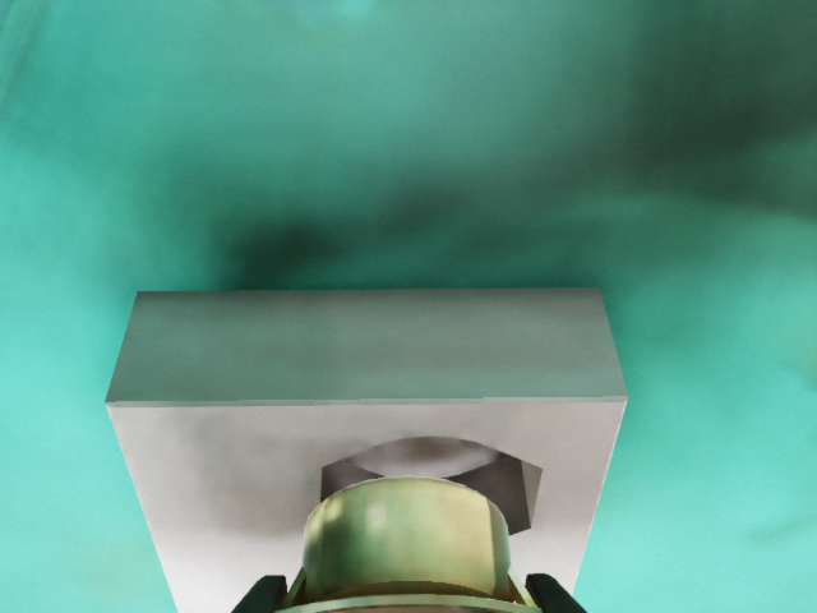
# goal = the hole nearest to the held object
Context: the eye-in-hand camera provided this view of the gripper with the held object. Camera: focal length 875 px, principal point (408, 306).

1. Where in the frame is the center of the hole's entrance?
(426, 501)
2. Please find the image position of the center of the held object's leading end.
(405, 518)
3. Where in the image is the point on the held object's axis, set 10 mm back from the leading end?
(406, 591)
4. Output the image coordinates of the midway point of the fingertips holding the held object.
(405, 611)
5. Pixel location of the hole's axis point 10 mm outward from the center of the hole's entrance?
(429, 567)
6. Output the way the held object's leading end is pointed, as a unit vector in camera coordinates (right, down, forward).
[-0.02, -0.75, 0.66]
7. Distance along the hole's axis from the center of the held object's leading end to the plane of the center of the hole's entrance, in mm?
4 mm
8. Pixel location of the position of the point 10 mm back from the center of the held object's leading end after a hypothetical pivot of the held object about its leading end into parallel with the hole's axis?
(407, 588)
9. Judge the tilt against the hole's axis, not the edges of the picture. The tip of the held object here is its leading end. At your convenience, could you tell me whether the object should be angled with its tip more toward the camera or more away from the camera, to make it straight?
Away
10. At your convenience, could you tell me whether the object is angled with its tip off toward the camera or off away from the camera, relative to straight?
Toward
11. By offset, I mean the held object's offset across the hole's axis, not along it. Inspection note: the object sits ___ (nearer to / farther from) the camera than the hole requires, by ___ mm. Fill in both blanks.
Nearer to, 2 mm
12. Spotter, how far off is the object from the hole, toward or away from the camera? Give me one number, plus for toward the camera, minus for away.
+2 mm
